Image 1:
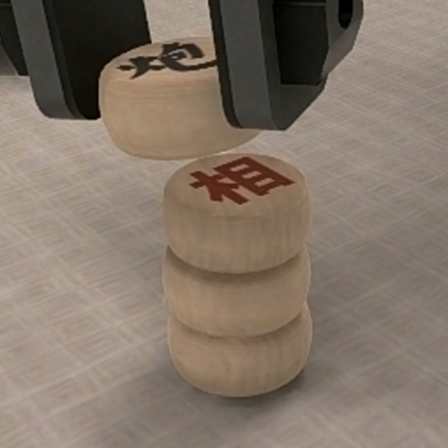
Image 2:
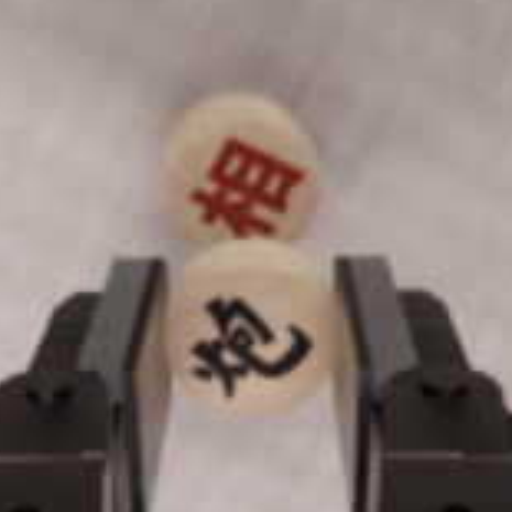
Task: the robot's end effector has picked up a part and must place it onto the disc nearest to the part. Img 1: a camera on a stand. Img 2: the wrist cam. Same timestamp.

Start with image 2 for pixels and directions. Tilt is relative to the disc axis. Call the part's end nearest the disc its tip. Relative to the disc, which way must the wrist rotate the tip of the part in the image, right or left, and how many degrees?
Left, 6 degrees

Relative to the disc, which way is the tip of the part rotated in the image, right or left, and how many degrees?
Right, 6 degrees

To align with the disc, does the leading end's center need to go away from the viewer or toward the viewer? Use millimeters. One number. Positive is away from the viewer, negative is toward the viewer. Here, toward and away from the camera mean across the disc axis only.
-13

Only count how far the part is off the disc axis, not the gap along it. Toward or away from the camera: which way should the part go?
Toward the camera
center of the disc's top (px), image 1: (235, 180)
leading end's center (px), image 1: (192, 129)
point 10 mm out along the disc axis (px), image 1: (233, 123)
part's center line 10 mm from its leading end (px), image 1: (182, 64)
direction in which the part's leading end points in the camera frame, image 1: [0.11, 0.92, 0.39]
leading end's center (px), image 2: (252, 312)
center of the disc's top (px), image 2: (244, 193)
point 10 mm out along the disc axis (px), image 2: (250, 214)
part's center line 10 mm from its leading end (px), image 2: (252, 342)
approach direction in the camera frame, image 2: [-0.08, -0.28, 0.96]
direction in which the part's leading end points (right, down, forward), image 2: [0.02, -0.30, 0.95]
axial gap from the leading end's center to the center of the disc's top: 14 mm
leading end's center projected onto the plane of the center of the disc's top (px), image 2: (243, 276)
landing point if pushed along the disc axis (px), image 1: (197, 217)

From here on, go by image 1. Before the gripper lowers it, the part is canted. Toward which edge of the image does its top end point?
Left

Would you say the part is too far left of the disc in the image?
Yes

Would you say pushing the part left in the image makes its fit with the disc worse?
Yes
